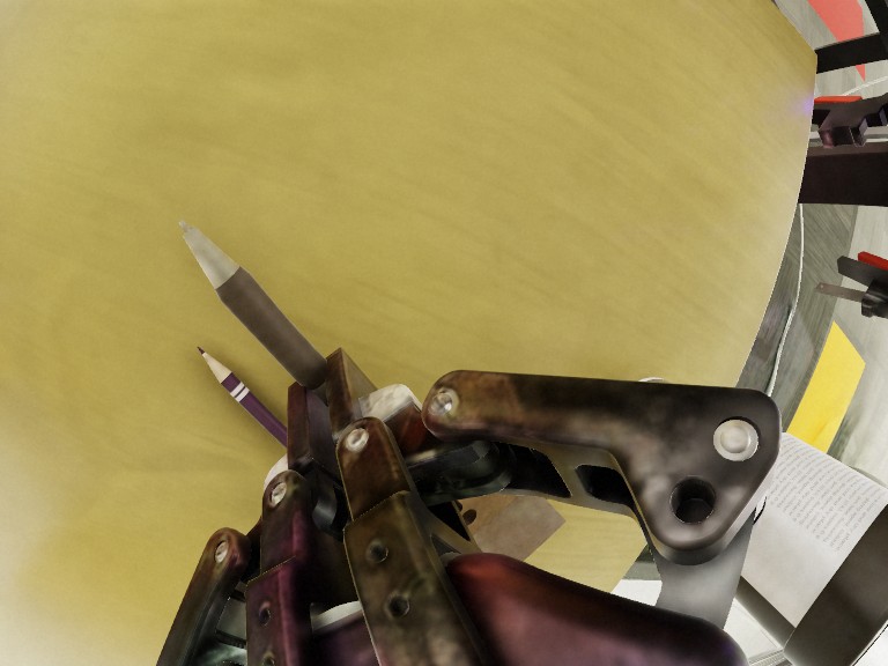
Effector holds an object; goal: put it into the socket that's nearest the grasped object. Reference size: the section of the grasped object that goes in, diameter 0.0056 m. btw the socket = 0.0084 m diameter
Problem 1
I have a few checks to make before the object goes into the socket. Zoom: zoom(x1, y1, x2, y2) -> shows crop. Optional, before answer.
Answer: zoom(400, 460, 520, 580)
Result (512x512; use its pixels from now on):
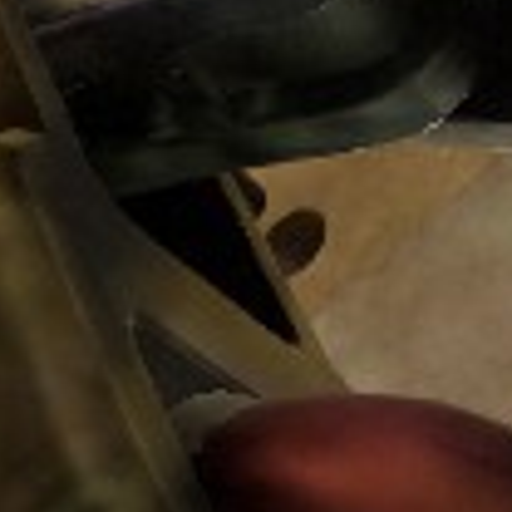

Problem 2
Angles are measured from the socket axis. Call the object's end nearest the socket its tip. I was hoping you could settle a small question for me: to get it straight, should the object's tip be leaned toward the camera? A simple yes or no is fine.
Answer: Yes

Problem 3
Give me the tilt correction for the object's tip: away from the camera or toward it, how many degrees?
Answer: Toward the camera, 16°

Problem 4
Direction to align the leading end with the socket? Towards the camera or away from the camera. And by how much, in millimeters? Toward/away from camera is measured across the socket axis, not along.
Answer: Towards, 2 mm

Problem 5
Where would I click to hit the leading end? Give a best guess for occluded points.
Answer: (242, 207)

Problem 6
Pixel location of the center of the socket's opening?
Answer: (290, 244)

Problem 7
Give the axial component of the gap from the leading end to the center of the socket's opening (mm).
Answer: 6 mm

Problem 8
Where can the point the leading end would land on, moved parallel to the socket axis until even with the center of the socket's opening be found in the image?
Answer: (279, 240)
